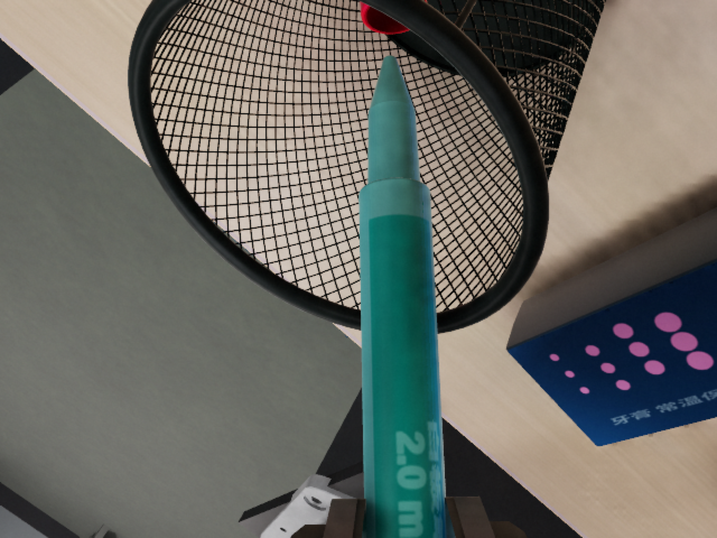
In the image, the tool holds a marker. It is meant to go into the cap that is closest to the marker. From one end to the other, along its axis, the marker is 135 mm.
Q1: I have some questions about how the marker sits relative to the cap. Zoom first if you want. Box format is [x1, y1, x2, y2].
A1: [260, 0, 470, 210]
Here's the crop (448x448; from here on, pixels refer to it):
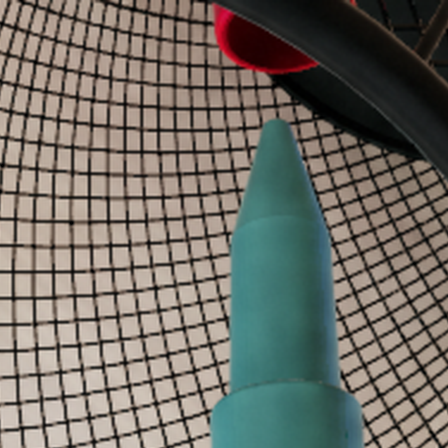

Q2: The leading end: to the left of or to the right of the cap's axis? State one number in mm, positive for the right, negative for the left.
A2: -2.4

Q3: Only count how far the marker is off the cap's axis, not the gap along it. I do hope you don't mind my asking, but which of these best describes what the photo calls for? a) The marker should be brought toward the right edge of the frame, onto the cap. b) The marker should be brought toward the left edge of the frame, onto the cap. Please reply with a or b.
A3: a

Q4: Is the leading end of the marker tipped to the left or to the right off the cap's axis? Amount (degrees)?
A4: Right, 4°

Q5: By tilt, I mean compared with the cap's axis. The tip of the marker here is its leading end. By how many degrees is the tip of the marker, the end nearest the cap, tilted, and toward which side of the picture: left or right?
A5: 4° to the right
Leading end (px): x=276, y=124
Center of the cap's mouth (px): x=286, y=30
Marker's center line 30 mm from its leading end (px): x=284, y=366
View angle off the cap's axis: 52°
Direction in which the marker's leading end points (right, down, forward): [-0.02, -0.95, 0.32]
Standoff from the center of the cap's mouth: 12.4 mm
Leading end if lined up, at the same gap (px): x=297, y=122
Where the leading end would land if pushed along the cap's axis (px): x=265, y=32
